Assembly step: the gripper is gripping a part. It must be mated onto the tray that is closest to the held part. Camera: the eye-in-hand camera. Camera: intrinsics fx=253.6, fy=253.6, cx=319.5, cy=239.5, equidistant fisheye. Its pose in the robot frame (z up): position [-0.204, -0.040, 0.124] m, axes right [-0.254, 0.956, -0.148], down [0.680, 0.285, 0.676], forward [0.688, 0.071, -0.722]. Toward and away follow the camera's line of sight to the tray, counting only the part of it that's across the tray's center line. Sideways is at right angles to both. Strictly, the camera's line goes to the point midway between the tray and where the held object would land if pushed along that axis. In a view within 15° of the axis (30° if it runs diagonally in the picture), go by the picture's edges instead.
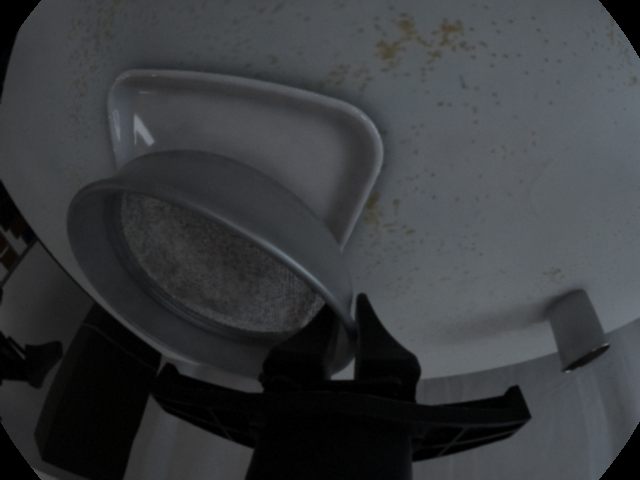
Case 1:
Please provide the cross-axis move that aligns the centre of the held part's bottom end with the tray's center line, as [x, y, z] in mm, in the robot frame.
[1.1, -13.2, 0.0]
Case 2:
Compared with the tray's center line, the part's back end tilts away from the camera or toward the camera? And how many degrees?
toward, 1°
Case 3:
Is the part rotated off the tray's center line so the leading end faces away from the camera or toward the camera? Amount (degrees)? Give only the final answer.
away, 1°
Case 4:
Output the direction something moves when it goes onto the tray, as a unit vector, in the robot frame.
[0.00, 0.00, -1.00]
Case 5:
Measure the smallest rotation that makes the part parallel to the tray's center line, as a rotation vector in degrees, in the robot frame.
[1, 1, 0]
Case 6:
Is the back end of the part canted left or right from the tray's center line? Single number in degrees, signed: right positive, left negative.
0
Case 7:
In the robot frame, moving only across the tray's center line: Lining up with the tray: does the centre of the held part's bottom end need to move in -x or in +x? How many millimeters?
+x, 1 mm
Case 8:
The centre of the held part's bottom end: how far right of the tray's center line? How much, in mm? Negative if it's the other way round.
12
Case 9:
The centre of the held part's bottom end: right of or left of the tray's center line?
right
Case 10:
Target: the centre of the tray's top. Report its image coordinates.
(215, 243)
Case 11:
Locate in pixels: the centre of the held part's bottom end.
(217, 270)
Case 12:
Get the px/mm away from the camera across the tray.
0.7
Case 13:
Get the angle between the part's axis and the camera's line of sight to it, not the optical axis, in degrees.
58°
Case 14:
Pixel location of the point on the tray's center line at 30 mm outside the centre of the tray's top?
(199, 271)
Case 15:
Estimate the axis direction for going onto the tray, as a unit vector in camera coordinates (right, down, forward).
[0.15, -0.68, 0.72]
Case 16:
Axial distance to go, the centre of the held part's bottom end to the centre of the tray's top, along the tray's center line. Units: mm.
25 mm
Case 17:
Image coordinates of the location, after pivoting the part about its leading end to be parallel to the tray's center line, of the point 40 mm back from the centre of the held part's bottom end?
(194, 315)
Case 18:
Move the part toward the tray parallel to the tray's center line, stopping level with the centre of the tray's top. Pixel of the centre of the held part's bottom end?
(229, 247)
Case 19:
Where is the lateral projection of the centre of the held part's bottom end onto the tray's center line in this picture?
(201, 266)
